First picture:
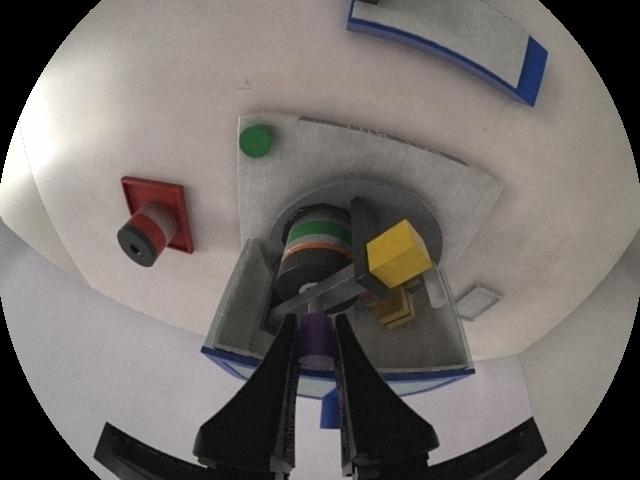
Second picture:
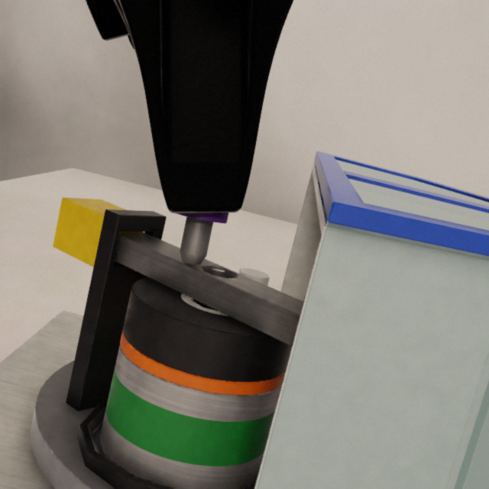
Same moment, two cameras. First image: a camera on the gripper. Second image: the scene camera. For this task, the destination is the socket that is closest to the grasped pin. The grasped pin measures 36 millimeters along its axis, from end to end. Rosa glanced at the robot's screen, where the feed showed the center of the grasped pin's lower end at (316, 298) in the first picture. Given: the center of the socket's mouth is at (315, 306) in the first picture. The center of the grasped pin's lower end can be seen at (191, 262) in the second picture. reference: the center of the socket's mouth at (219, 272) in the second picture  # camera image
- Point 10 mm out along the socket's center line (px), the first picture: (314, 321)
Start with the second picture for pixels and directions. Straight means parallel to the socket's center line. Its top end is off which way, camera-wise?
Away from the camera.
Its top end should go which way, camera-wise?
Toward the camera.
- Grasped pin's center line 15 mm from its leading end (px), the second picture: (201, 214)
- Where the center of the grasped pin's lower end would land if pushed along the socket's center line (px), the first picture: (316, 297)
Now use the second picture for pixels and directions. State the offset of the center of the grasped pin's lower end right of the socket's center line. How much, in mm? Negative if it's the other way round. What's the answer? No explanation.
-9
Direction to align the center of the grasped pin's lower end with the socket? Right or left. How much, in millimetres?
Right, 9 mm
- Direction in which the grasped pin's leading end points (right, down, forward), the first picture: [-0.01, -0.63, 0.77]
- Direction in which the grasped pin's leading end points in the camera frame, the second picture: [-0.20, 0.97, 0.11]
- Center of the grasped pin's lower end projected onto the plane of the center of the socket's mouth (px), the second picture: (190, 265)
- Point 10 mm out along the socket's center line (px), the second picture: (227, 240)
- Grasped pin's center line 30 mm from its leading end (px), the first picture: (316, 349)
